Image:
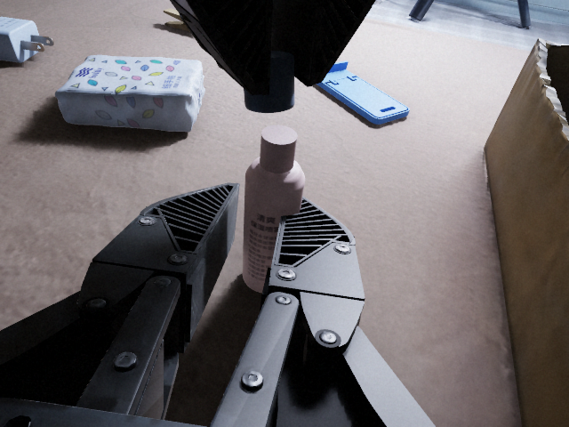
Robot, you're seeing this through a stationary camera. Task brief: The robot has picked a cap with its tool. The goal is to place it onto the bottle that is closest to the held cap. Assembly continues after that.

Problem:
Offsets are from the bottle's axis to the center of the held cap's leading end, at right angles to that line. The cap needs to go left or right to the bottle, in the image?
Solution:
Right
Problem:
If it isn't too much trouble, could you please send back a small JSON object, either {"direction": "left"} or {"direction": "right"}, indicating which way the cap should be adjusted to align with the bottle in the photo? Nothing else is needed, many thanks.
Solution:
{"direction": "right"}
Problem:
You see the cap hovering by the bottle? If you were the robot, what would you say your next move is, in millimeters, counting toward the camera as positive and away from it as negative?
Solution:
+2 mm
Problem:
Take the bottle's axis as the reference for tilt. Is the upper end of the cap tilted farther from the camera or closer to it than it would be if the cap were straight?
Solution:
farther
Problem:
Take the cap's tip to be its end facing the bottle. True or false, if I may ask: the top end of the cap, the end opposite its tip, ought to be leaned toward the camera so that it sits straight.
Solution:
True
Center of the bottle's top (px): [279, 134]
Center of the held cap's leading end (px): [270, 106]
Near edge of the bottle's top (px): [278, 144]
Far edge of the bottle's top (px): [280, 124]
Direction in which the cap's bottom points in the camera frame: [0.03, 0.86, 0.50]
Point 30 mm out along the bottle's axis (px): [288, 36]
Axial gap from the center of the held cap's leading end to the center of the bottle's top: 8 mm
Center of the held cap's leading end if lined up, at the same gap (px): [281, 110]
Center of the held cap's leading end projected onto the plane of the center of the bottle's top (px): [268, 130]
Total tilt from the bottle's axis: 14°
